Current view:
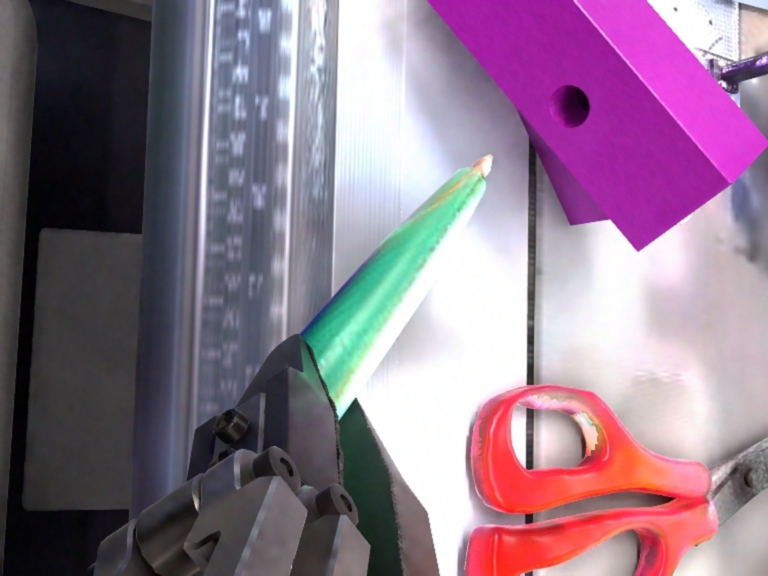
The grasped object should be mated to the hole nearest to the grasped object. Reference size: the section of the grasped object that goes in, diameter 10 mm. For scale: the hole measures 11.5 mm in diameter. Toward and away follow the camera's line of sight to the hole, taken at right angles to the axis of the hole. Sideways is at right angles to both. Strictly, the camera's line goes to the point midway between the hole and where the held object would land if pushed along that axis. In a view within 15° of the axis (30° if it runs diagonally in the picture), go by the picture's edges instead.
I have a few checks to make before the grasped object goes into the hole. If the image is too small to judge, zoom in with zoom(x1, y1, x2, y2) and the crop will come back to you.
zoom(410, 40, 660, 290)
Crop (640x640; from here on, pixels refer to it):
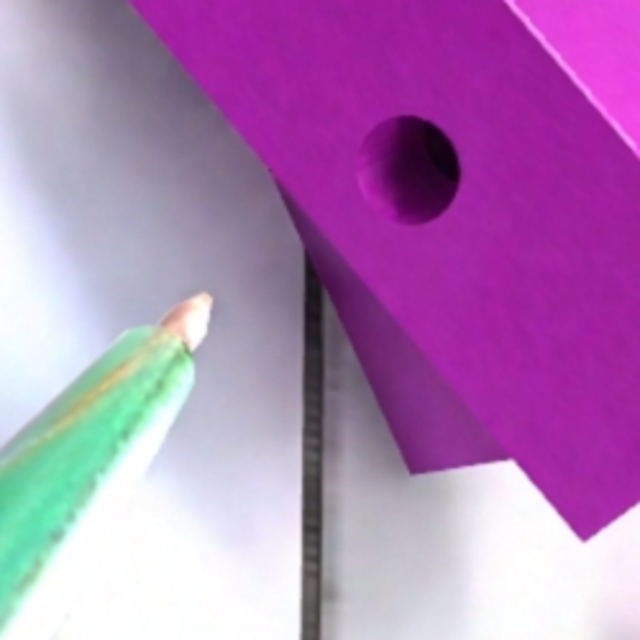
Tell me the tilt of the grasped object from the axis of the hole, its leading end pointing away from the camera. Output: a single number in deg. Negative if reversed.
-17.2
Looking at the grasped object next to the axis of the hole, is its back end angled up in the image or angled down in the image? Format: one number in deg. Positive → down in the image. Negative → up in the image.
+17.9
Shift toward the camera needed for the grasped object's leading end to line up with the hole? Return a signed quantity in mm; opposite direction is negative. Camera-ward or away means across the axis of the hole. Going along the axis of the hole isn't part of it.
+4
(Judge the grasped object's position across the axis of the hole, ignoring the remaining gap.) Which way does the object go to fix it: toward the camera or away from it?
Toward the camera, 4 mm.
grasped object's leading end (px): (206, 297)
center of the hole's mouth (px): (407, 170)
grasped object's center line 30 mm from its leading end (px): (37, 514)
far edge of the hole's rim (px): (363, 195)
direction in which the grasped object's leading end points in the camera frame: [0.55, -0.70, 0.46]
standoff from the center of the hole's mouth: 39 mm
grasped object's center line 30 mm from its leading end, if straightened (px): (37, 393)
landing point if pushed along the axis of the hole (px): (379, 199)
